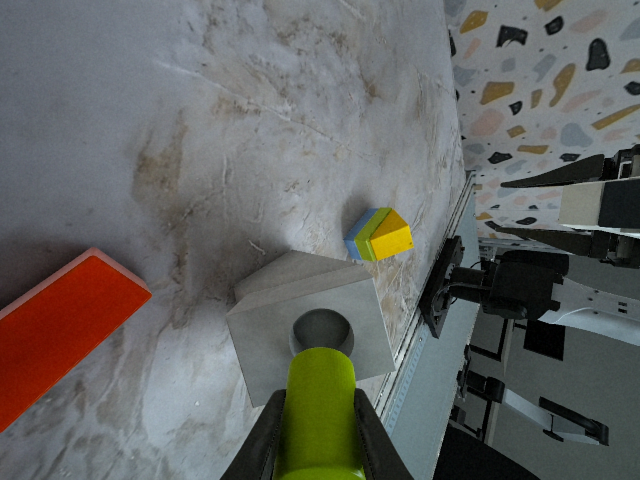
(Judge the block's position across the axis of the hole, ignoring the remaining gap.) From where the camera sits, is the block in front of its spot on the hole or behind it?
behind

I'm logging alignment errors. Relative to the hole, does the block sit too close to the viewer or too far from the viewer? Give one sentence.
It sits too far from the viewer.

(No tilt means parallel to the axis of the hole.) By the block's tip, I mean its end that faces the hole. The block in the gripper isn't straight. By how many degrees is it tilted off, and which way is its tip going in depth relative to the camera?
20°, tip toward the camera
